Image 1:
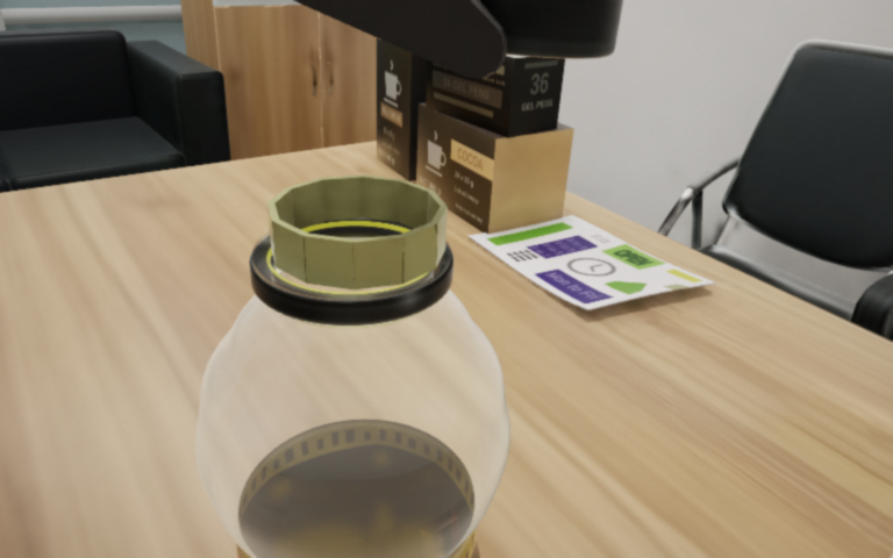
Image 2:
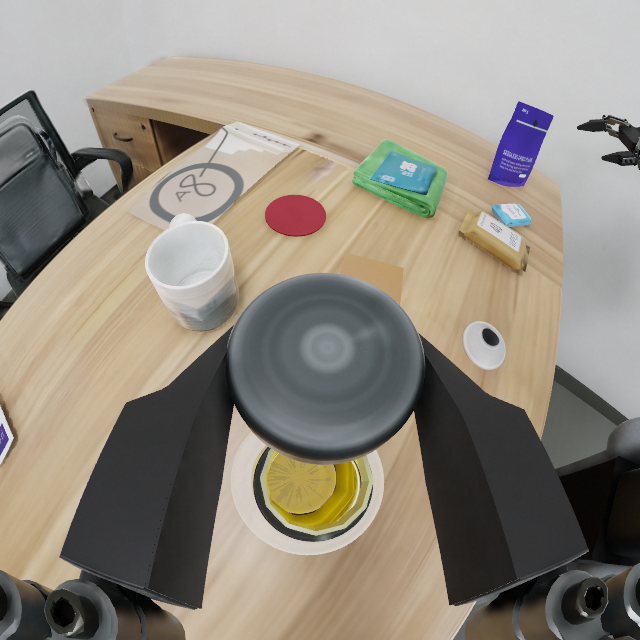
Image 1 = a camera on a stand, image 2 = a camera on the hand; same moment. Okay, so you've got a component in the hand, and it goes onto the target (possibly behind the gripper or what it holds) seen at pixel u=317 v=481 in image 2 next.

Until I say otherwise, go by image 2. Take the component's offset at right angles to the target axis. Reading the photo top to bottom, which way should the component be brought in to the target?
Toward the bottom
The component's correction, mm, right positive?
1.7 mm
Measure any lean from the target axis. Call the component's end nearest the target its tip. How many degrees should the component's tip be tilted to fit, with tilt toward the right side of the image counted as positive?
-3°
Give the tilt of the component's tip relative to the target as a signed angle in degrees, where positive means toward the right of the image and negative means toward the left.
+3°
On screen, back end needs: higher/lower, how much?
Lower, 2°
